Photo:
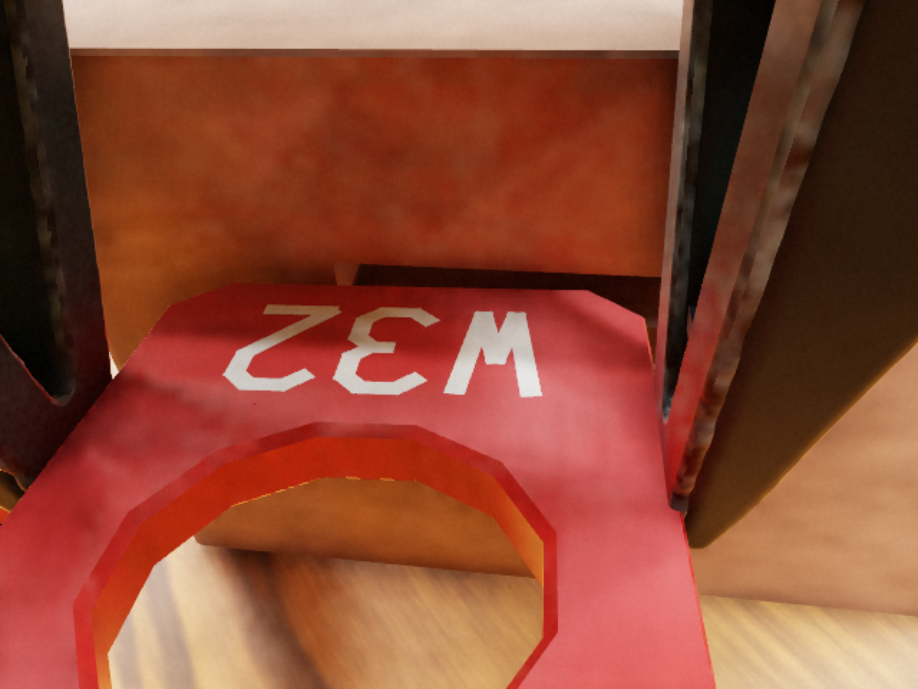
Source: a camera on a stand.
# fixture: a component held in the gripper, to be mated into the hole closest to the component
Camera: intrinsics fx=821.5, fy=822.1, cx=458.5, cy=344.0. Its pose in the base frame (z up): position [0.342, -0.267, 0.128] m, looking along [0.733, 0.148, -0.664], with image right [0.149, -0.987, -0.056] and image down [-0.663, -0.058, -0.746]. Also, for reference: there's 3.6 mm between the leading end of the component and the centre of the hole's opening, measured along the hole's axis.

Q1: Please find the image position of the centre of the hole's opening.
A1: (558, 298)
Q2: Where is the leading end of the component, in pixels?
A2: (409, 310)
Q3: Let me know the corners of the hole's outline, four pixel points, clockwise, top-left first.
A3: (332, 262), (805, 283), (791, 334), (342, 311)
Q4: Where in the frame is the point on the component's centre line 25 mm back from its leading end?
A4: (373, 437)
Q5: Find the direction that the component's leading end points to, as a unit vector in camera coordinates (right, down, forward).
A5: [0.09, -0.54, 0.84]
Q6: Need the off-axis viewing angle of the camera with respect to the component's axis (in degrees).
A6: 31.5
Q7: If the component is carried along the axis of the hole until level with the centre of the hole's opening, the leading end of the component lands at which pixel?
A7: (414, 292)
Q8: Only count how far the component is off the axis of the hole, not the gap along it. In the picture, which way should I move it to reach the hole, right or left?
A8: right
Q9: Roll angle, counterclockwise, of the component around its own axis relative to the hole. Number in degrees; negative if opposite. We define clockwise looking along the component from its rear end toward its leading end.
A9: -0.7
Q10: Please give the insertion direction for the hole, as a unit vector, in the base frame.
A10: [1.00, 0.00, 0.00]
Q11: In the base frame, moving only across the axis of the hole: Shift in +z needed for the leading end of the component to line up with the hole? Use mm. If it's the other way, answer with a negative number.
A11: 0
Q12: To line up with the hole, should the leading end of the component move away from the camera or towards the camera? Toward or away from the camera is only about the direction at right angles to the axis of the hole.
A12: towards
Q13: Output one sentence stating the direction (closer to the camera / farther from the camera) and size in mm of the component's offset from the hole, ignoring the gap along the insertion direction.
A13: The component is 4 mm farther from the camera.
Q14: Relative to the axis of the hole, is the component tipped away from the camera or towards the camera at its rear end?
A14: towards
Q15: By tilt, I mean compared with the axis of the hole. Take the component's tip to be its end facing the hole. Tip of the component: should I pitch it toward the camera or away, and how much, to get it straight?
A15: Toward, 9.8°
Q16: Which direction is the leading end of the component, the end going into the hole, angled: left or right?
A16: left
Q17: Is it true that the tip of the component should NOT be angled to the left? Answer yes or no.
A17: yes
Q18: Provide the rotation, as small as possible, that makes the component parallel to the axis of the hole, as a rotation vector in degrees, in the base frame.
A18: [0, -9, -4]
